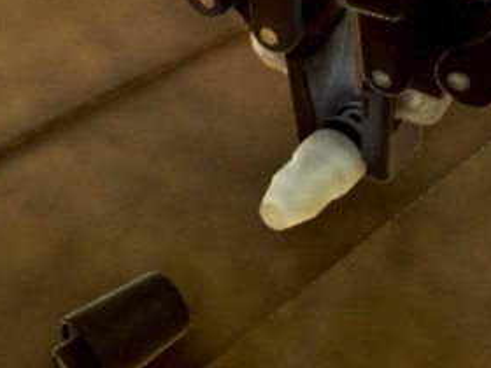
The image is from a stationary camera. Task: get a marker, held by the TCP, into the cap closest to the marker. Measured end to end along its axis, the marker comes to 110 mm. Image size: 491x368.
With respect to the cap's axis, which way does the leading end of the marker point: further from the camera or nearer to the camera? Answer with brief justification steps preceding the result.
Leading end at (272, 216)
30 mm back along its center line: (337, 154)
If it were straight, that would be at (354, 165)
The difference has a component of 6.6 px further from the camera
At about 2.45 px/mm, that's 6.6 / 2.45 = 2.7 mm
Its tail end leans asin(2.7 / 30) = 5° that way, so its leading end points nearer to the camera
Final answer: Nearer

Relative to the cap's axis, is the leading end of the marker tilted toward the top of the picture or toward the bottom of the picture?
Down

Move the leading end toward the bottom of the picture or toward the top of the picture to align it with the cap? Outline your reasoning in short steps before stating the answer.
Leading end at (272, 216), cap at (168, 301)
Gap along the axis ≈ 35.1 mm
Pushed straight in, it lands at (160, 287)
Its miss has a component of 16.4 px toward the top of the picture
Scale that way ≈ 4.51 px/mm
Offset = 16.4 / 4.51 = 3.6 mm
Final answer: Down

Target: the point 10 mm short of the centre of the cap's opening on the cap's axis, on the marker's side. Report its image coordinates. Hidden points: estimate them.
(202, 279)
